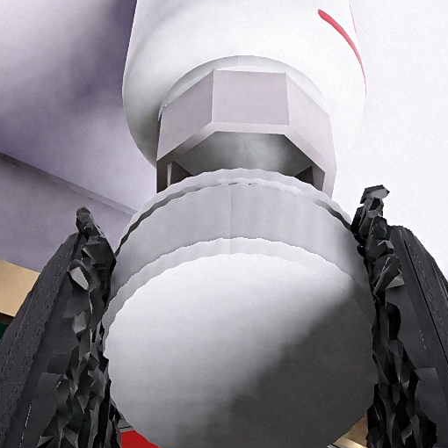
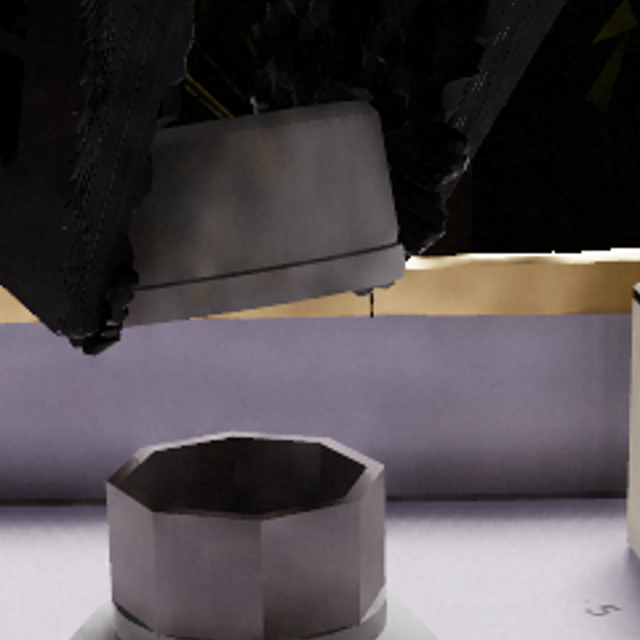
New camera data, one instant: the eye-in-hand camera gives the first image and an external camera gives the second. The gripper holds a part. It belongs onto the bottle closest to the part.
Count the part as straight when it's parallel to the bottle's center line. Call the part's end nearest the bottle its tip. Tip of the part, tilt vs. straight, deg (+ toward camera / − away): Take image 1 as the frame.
-14°

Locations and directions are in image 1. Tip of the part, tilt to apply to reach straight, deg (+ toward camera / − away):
14°

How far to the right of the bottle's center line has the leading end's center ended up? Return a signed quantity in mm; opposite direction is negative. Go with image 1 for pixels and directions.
-0.5

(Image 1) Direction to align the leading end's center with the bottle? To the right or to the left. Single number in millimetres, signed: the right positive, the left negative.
+0.5

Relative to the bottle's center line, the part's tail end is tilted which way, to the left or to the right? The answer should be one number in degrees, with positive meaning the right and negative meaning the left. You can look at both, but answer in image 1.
0

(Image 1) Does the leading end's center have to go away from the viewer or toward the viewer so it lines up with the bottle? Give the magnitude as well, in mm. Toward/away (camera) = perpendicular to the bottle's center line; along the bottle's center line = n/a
0.4 mm away
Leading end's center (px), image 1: (241, 281)
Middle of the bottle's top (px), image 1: (244, 193)
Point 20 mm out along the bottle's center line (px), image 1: (245, 314)
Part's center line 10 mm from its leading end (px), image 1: (241, 335)
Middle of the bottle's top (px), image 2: (245, 473)
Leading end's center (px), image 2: (234, 303)
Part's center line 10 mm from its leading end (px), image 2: (216, 188)
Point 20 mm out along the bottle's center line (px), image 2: (239, 252)
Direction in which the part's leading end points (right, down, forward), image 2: [0.16, 0.98, 0.07]
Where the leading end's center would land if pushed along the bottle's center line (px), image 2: (238, 473)
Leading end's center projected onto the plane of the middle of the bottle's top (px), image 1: (241, 191)
